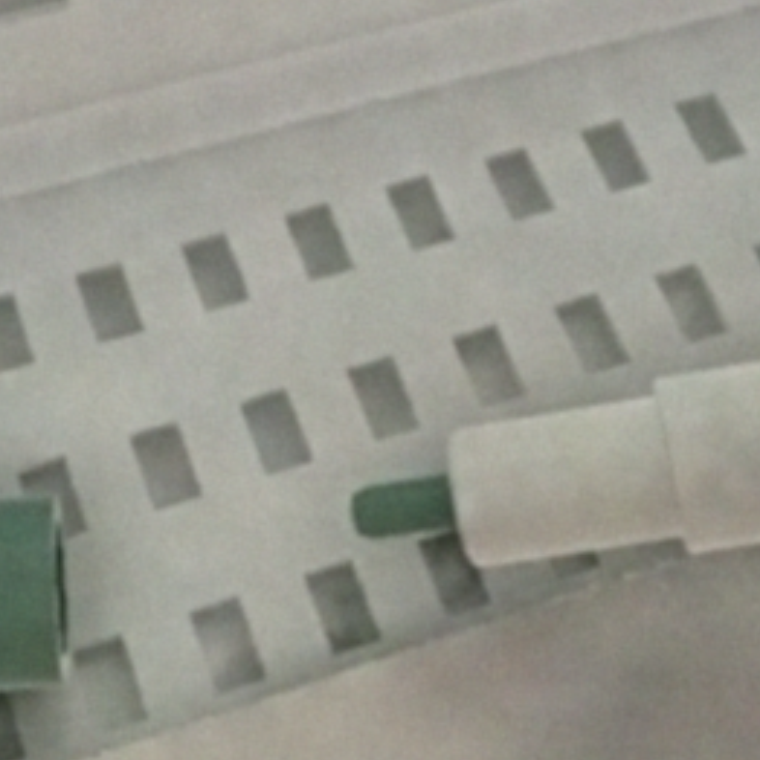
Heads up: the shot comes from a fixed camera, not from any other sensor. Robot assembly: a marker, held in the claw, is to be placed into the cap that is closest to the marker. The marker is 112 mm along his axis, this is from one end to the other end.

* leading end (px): [350, 516]
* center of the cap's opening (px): [60, 587]
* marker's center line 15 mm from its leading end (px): [555, 483]
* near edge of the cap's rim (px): [55, 589]
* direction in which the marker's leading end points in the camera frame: [-0.96, 0.19, 0.18]
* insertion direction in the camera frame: [-1.00, 0.06, -0.03]
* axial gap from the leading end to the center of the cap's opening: 21.5 mm
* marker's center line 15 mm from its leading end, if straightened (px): [555, 502]

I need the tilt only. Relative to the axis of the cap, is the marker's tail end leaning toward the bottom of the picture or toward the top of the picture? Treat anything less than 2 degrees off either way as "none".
up

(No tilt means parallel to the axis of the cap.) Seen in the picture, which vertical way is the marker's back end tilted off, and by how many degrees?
Up, 4.7°

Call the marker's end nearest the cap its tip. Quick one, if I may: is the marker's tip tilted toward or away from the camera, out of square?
Away

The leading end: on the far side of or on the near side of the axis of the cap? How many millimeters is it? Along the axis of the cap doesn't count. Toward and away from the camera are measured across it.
Unclear from this view: probably between 8.0 mm to the near side and 5.0 mm to the far side. A closer look or another angle would help.
